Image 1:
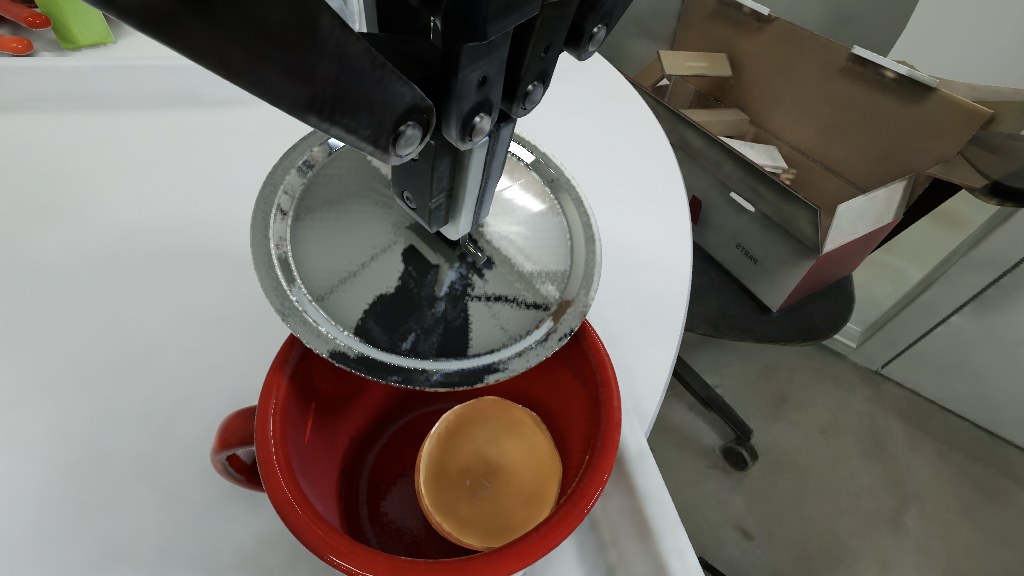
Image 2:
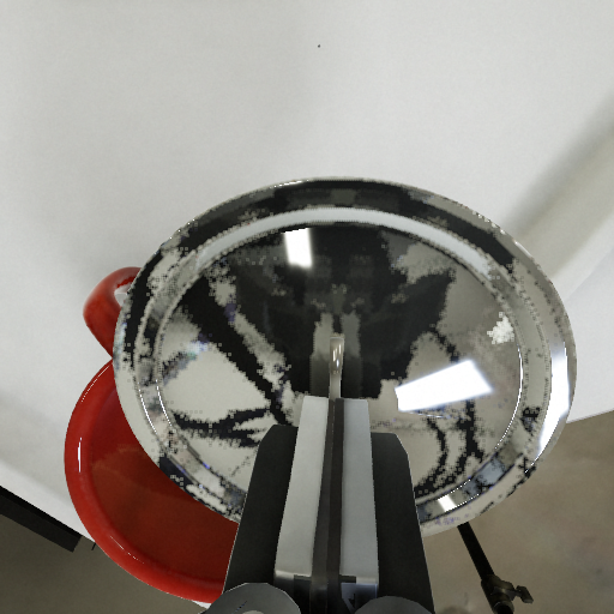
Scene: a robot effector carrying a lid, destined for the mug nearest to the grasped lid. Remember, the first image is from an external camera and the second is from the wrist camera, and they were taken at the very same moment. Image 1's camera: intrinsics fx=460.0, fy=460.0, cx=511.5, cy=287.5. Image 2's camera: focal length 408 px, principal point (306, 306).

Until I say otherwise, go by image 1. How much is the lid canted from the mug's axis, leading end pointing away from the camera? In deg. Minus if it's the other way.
+12

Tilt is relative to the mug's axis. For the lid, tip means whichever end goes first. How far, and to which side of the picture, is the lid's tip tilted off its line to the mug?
6° to the left

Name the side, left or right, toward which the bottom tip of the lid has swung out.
left

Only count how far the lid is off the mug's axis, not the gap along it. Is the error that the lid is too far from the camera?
Yes

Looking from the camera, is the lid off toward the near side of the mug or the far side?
Far side

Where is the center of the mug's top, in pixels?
(448, 380)

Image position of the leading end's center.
(440, 231)

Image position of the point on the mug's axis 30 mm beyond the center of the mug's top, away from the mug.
(445, 308)

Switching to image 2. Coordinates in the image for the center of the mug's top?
(224, 480)

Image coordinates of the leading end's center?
(333, 396)

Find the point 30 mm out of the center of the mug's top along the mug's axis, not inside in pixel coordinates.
(194, 573)

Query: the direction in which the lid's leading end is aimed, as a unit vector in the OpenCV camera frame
[0.08, -0.46, 0.89]

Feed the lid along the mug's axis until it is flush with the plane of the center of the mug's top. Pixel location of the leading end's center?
(331, 374)

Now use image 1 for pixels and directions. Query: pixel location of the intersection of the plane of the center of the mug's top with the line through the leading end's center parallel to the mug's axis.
(441, 259)

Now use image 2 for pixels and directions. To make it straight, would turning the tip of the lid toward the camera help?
No

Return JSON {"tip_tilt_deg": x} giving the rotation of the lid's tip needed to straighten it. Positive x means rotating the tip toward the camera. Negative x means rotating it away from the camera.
{"tip_tilt_deg": -14}

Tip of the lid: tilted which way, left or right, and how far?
2° to the right

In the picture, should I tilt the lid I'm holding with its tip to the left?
Yes
